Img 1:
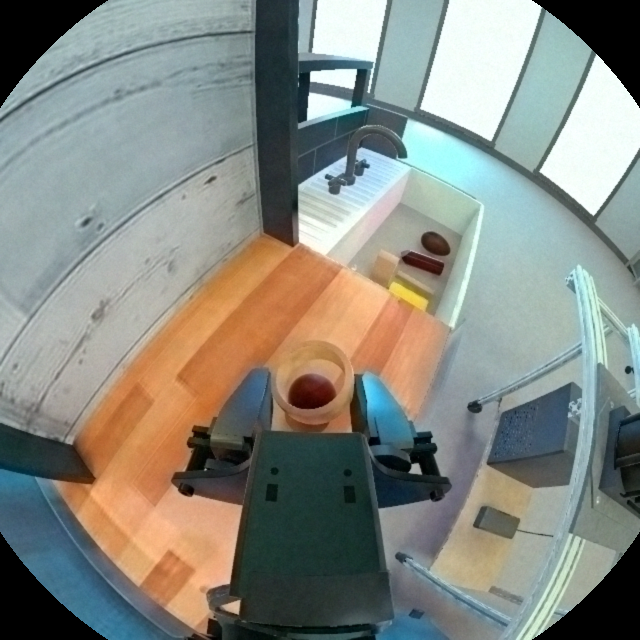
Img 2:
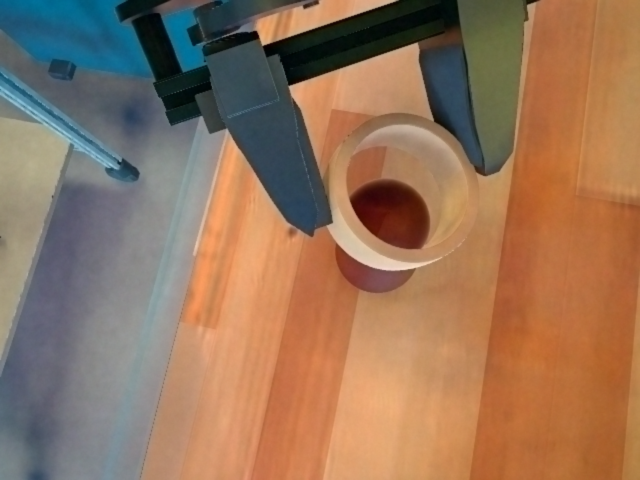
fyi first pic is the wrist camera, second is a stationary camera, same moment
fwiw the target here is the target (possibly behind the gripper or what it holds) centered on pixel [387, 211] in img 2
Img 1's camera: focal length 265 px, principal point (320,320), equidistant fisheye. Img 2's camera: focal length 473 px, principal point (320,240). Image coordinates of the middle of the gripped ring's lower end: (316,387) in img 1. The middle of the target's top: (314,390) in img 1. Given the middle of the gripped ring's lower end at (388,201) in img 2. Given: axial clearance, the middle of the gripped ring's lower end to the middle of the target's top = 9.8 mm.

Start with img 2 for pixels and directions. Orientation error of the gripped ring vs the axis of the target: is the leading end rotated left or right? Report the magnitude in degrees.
16° left

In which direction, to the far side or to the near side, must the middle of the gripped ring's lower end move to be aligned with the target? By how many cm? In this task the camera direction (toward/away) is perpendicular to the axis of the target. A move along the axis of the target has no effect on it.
0.04 cm to the near side
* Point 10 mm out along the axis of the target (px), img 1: (315,386)
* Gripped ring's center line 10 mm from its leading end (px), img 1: (312,380)
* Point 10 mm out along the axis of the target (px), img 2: (390,202)
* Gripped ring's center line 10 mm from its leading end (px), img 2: (401,191)
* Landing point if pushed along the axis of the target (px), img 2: (386,209)
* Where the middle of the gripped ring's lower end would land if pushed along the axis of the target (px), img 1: (314,392)

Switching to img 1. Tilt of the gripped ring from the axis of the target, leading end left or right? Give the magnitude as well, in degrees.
17° right

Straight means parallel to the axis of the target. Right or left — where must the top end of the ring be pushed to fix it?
It must be pushed to the right.
